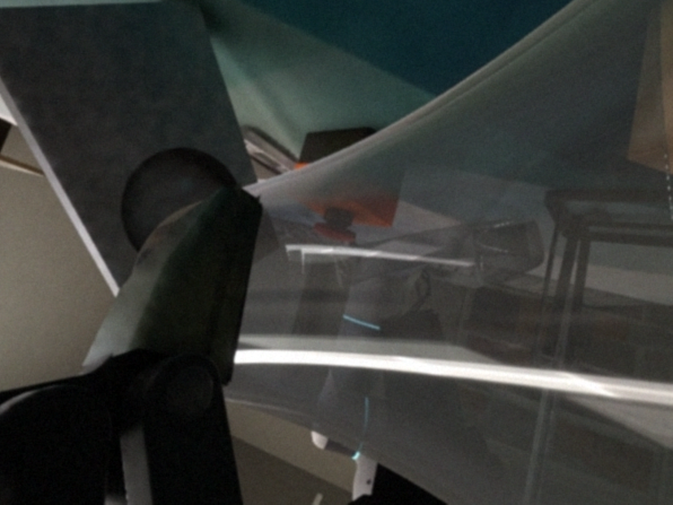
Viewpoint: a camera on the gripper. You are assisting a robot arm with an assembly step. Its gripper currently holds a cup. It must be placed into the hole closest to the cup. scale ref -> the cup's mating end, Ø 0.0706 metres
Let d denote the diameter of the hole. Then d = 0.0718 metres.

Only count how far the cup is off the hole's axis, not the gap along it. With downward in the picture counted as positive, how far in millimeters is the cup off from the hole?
+32 mm
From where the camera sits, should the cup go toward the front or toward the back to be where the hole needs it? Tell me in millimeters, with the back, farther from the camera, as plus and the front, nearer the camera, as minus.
+9 mm
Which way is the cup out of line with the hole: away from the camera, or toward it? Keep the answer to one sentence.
It is out of line toward the camera.
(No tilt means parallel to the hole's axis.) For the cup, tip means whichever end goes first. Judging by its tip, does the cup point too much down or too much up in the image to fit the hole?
down
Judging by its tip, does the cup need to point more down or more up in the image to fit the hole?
up
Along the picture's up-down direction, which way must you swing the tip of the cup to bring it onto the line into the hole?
Upward
